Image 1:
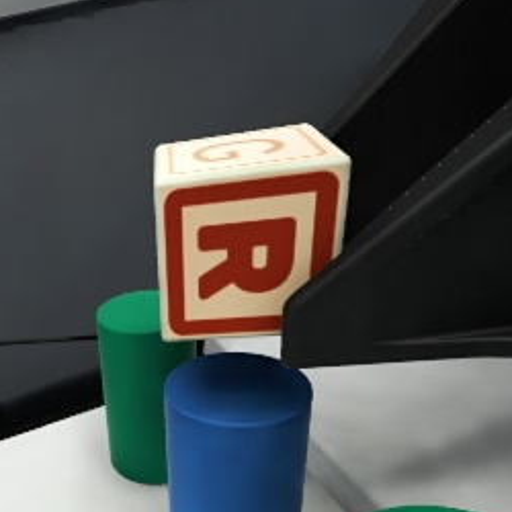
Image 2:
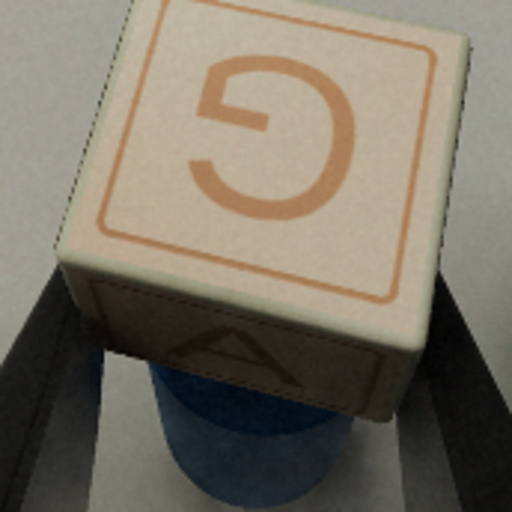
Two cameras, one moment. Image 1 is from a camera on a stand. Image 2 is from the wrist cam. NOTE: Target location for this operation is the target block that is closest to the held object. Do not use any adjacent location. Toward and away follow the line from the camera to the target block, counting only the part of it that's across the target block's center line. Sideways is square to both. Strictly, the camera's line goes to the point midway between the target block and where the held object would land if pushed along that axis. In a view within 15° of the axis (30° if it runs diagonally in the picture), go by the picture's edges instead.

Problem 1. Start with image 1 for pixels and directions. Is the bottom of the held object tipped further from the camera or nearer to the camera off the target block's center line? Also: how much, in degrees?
Nearer, 1°
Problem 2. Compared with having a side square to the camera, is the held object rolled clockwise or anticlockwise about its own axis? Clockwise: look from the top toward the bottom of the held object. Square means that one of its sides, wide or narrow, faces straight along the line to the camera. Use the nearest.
Anticlockwise
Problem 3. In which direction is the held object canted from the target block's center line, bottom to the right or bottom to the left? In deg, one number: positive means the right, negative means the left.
1
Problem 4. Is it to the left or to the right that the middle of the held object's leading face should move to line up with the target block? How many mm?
0 mm
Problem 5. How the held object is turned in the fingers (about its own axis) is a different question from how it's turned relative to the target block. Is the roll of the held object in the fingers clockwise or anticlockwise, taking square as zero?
Clockwise
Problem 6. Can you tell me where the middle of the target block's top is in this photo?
(235, 384)
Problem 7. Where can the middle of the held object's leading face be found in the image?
(235, 304)
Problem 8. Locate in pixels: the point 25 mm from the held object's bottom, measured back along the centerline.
(237, 173)
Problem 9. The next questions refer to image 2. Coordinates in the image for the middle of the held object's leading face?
(266, 249)
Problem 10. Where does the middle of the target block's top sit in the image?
(263, 300)
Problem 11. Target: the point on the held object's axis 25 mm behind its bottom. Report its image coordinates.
(278, 158)
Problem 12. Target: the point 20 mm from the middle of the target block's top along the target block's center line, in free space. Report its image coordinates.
(267, 246)
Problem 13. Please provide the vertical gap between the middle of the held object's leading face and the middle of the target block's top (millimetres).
18 mm
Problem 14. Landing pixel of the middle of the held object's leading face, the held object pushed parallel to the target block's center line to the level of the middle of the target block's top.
(262, 298)
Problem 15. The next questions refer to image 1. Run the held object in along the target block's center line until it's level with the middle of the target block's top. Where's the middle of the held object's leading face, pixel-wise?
(233, 384)
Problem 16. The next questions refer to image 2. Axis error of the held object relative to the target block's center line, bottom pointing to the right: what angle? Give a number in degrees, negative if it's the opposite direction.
-1
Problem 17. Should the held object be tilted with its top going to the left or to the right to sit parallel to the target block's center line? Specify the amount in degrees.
Left, 1°
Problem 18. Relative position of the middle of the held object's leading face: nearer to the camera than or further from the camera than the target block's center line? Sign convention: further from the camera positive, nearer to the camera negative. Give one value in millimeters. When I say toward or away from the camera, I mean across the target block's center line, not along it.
0
